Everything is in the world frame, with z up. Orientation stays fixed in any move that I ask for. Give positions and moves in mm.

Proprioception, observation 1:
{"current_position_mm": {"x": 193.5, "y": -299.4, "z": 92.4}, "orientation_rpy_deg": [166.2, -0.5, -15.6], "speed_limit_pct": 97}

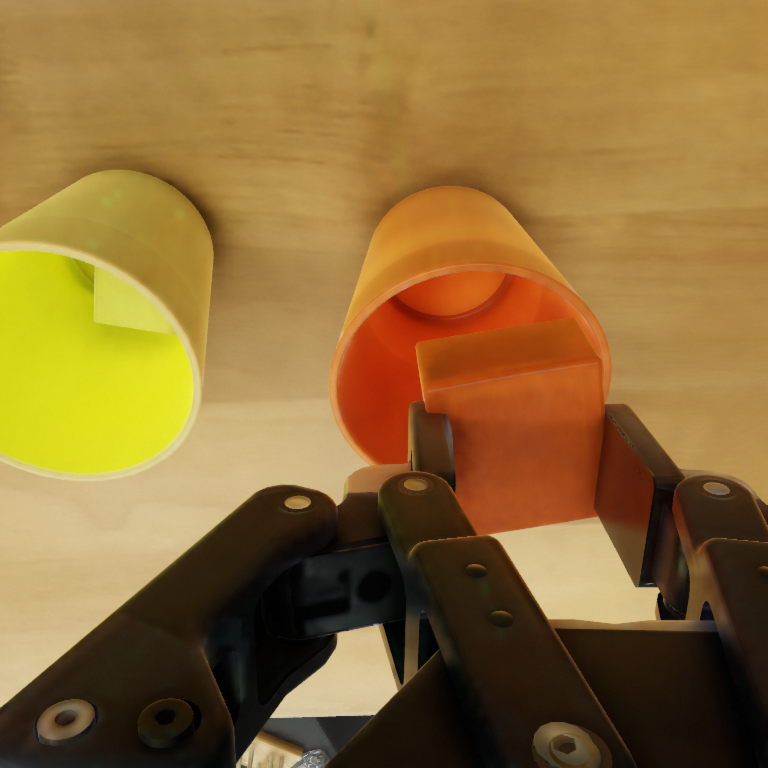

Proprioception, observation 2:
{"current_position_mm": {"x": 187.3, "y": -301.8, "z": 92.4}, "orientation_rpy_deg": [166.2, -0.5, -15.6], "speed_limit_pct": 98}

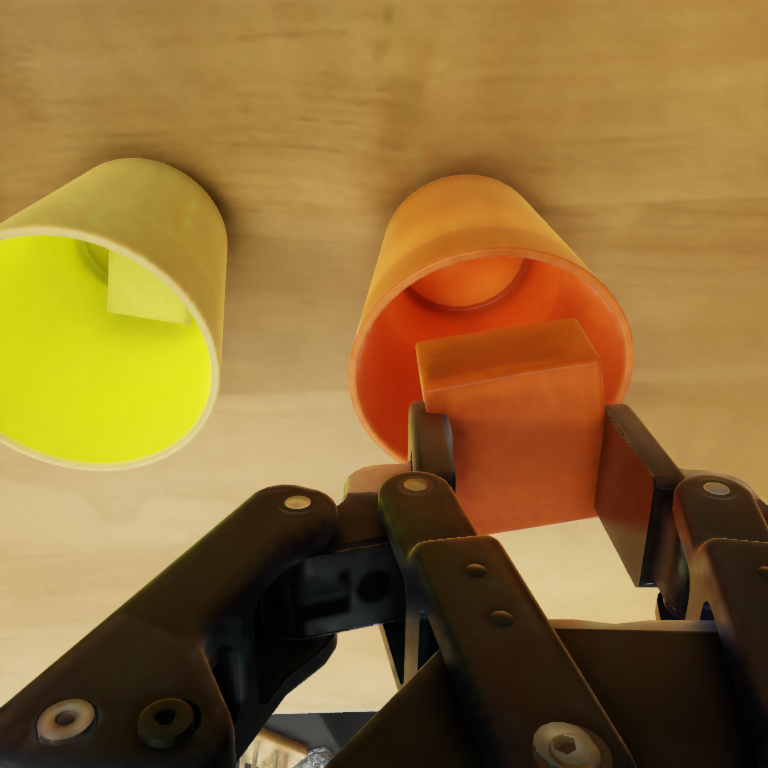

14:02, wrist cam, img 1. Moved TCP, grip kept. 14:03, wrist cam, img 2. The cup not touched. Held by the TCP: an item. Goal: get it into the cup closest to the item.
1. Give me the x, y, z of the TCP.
{"x": 187.3, "y": -301.8, "z": 92.4}
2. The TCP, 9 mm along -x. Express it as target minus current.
{"x": -9.0, "y": 0.0, "z": 0.0}
